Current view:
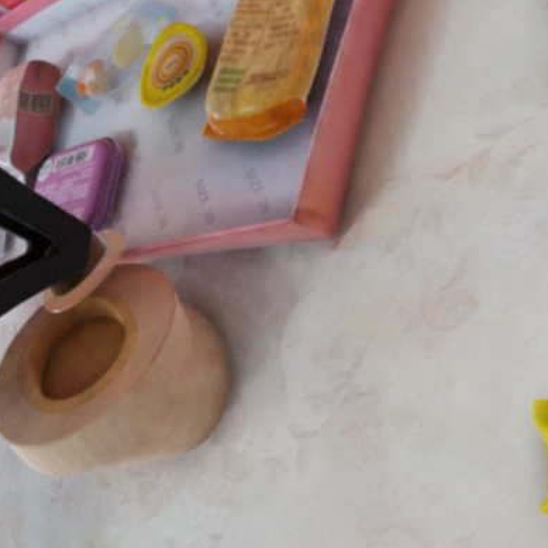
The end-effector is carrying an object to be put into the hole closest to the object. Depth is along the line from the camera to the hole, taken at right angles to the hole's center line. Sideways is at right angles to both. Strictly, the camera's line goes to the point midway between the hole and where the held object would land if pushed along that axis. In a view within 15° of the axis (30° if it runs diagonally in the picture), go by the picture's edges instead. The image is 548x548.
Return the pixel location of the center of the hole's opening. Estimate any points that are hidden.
(76, 344)
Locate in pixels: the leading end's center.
(84, 268)
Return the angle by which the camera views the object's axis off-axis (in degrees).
70°
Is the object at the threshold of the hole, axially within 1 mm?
no
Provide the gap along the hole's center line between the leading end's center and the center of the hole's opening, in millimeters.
10.4 mm
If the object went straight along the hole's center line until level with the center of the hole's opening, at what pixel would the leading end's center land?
(94, 288)
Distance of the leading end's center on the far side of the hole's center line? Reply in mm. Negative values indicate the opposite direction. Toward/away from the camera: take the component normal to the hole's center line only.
+24.0
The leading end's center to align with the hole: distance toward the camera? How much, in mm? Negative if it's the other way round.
+24.0
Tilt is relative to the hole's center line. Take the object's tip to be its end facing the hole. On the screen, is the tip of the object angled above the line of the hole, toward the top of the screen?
Yes
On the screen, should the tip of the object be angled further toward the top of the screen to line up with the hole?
No
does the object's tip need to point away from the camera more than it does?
yes
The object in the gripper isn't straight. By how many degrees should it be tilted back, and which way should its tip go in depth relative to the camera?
10°, tip away from the camera
